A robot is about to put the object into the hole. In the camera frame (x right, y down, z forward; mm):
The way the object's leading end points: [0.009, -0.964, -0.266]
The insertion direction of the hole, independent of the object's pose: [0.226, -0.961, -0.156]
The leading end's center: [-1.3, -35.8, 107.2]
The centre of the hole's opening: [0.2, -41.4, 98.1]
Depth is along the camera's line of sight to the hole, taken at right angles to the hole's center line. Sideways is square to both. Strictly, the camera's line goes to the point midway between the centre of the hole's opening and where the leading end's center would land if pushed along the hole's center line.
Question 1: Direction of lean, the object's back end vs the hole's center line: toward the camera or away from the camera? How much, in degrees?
Away, 6°

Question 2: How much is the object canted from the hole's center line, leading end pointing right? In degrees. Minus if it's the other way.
-13

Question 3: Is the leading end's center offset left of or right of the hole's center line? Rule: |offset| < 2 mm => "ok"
ok

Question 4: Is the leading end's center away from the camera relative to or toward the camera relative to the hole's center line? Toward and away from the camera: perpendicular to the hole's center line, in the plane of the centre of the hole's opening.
Away
